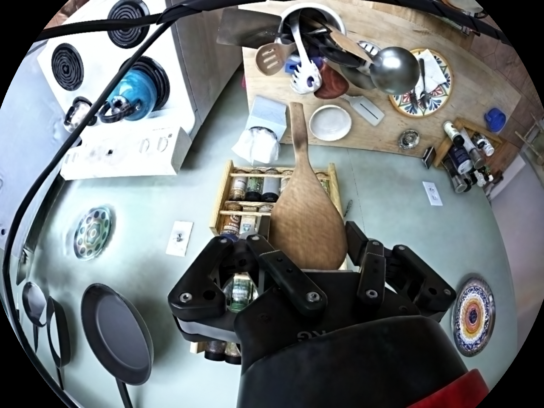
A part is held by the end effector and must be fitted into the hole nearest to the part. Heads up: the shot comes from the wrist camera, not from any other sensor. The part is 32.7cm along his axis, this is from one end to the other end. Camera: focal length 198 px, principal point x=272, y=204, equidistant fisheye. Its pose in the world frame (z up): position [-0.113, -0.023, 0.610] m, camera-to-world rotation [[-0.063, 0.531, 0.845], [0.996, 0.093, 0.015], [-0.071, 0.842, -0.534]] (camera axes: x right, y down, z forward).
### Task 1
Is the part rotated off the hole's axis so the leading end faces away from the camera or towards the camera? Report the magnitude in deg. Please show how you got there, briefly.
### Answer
Leading end at x=295, y=103
50 mm back along its center line: x=296, y=113
If it were straight, that would be at x=296, y=117
The difference has a component of 3.5 px towards the camera
At about 0.48 px/mm, that's 3.5 / 0.48 = 7.3 mm
Its back end leans asin(7.3 / 50) = 8° that way, so its leading end points away from the camera
=> 8° away
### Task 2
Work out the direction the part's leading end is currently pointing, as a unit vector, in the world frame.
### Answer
[0.15, 0.00, -0.99]
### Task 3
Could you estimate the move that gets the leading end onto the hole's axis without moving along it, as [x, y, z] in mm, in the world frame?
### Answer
[-2.7, 3.3, 0.0]
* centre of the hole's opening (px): x=295, y=67
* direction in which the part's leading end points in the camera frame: [0.06, -0.75, 0.65]
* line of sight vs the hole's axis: 18°
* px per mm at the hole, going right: 0.4
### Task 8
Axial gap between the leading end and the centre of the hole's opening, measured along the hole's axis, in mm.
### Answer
Can't tell exactly at this size: about 178 to 240 mm. A closer look would help.
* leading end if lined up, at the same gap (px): x=297, y=102
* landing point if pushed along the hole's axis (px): x=293, y=68
